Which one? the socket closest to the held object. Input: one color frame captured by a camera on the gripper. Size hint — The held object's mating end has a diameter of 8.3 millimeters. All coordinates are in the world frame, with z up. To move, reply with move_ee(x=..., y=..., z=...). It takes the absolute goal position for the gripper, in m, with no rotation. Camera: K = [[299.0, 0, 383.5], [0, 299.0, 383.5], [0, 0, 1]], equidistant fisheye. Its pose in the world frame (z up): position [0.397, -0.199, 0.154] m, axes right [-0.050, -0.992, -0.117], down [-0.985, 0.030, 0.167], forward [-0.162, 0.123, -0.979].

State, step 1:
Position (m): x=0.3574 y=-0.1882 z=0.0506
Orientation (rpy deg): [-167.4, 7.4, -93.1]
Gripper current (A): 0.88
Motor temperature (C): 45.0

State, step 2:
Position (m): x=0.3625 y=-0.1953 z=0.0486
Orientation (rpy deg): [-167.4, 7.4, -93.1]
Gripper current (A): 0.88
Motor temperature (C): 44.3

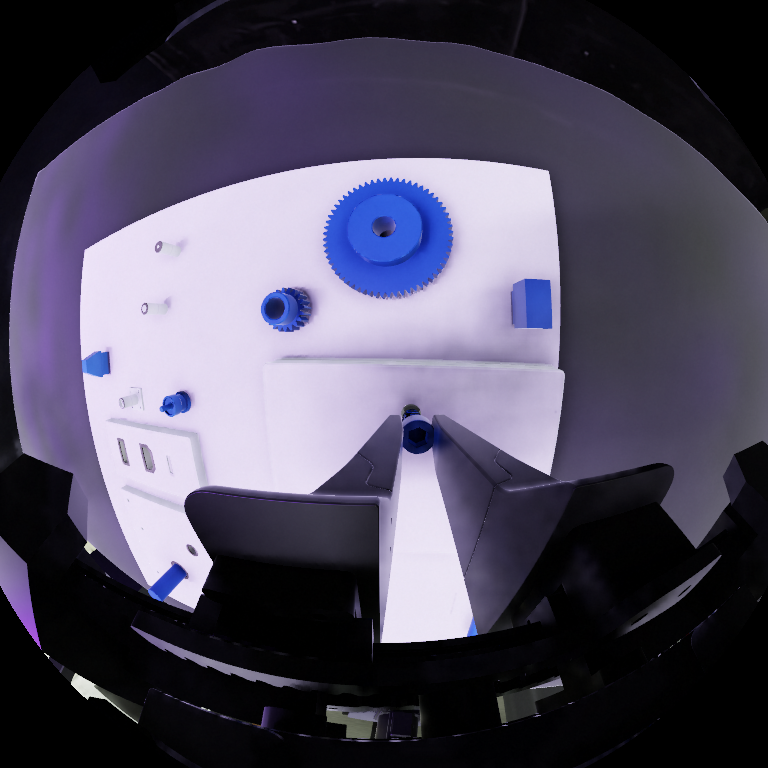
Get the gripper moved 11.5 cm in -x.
move_ee(x=0.2475, y=-0.1953, z=0.0486)

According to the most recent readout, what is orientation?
[-167.4, 7.4, -93.1]
